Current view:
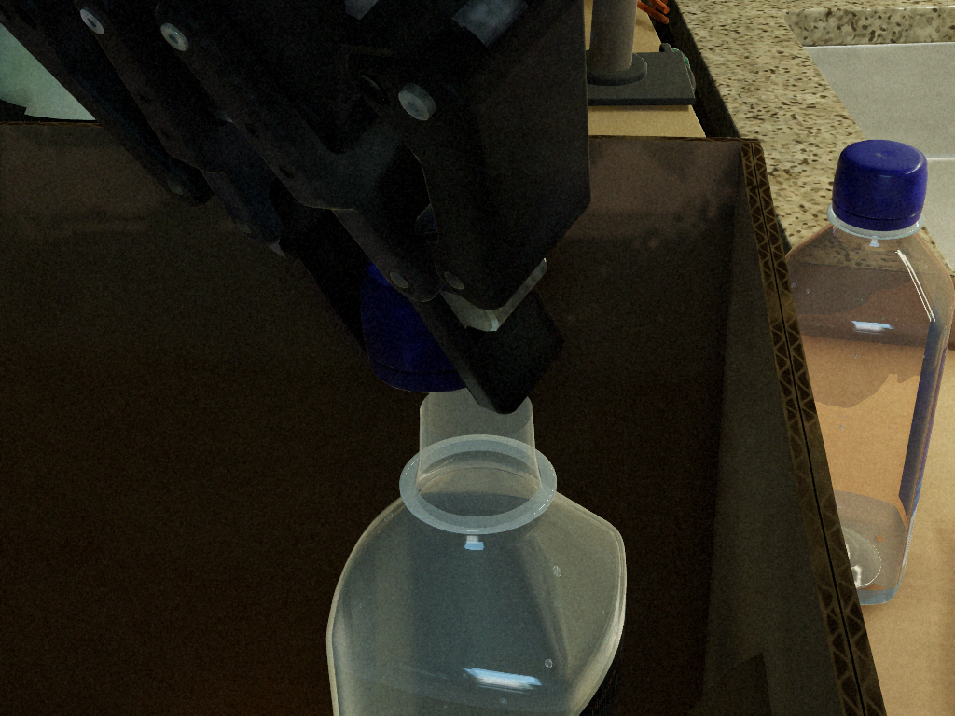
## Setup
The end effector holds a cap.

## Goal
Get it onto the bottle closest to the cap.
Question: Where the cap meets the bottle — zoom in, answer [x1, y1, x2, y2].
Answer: [310, 260, 620, 570]
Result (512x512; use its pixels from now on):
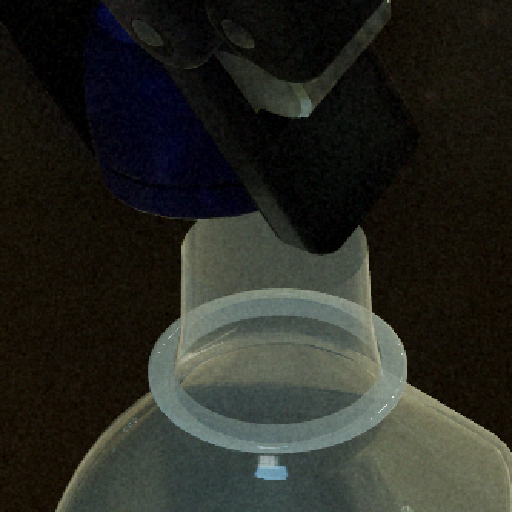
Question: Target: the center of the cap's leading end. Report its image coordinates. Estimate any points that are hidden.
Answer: (220, 162)
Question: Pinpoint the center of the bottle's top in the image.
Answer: (274, 246)
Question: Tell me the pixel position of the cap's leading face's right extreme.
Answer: (339, 150)
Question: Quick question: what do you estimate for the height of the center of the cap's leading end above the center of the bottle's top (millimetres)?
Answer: 6 mm
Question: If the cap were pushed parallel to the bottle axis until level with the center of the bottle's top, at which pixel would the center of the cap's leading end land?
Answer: (222, 202)
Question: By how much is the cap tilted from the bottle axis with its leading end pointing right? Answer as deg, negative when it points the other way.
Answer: +5
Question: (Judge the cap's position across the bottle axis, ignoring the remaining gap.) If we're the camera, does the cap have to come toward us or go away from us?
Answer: toward us
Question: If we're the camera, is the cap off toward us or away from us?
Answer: away from us
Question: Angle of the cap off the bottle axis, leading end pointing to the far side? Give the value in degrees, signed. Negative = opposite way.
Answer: -4
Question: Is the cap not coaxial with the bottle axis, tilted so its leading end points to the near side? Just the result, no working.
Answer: Yes
